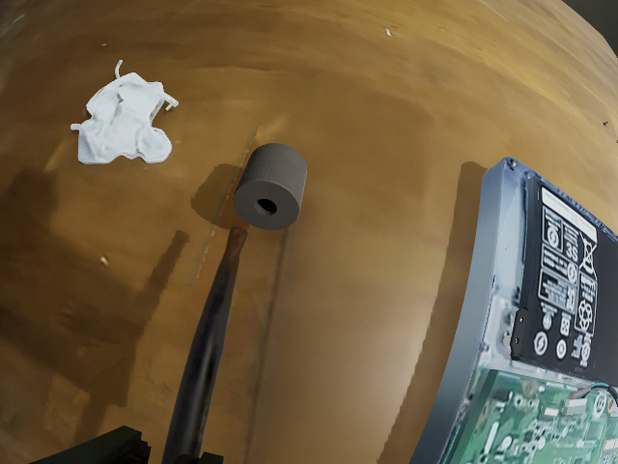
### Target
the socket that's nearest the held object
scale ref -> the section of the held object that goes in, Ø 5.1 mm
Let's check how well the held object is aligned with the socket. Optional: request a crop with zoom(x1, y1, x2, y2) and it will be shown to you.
zoom(160, 140, 370, 350)
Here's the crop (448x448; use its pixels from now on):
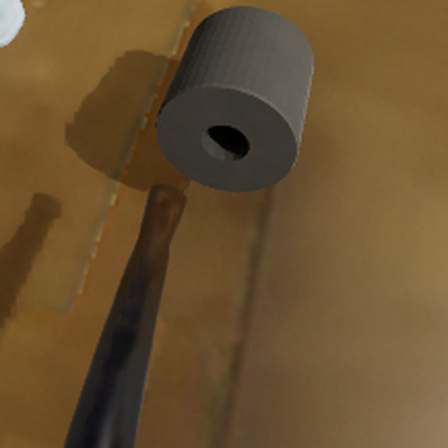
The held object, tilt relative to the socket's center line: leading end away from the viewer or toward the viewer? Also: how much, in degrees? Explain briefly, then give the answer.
If it were straight, the held object would be seen about 52° from end-on
It's seen about 56° from end-on
Its tail end leans 56 - 52 = 4° away from the viewer, so its leading end points toward the viewer
Answer: 4° toward
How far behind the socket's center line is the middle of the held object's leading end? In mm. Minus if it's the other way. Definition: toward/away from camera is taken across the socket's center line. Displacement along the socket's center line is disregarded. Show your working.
Leading end at (167, 196), socket at (225, 143)
Gap along the axis ≈ 14.0 mm
Pushed straight in, it lands at (194, 121)
Its miss has a component of 11.8 px toward the viewer
Scale that way ≈ 5.05 px/mm
Offset = 11.8 / 5.05 = 2.3 mm
Answer: -2.3
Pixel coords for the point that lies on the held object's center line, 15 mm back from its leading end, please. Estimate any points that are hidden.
(134, 302)
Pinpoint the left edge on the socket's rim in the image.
(201, 136)
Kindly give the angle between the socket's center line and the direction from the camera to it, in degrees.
46
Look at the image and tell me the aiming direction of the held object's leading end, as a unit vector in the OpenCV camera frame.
[0.12, -0.79, 0.61]
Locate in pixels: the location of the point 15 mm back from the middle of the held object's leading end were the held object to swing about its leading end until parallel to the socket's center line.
(134, 298)
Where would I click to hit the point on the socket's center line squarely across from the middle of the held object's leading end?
(203, 220)
